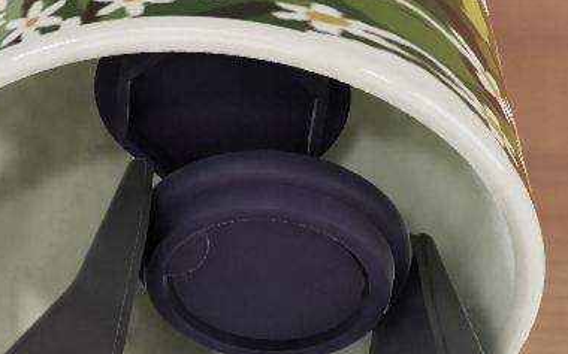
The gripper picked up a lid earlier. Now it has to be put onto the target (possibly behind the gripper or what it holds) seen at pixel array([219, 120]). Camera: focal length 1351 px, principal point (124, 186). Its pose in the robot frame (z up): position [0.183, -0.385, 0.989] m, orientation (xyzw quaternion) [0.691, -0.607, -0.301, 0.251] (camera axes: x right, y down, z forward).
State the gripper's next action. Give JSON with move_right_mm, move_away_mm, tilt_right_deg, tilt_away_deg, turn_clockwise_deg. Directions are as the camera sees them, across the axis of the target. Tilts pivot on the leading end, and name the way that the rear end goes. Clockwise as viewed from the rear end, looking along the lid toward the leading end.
{"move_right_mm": -7.7, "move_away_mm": -4.8, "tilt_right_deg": 1, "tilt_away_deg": -1, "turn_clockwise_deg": 0}
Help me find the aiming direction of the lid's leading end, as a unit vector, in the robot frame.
[0.03, -0.01, -1.00]
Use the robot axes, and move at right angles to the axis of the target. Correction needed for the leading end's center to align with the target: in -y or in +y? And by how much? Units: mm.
8 mm +y
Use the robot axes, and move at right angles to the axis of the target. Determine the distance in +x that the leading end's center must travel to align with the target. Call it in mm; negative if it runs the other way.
4
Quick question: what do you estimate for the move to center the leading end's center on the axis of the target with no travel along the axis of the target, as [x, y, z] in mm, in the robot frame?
[4.0, 8.2, 0.0]
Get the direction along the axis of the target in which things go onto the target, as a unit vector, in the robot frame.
[0.00, 0.00, -1.00]
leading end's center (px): (269, 247)
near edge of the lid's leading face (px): (278, 149)
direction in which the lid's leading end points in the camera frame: [0.13, -0.73, 0.67]
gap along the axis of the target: 18 mm
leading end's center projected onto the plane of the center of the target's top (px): (273, 149)
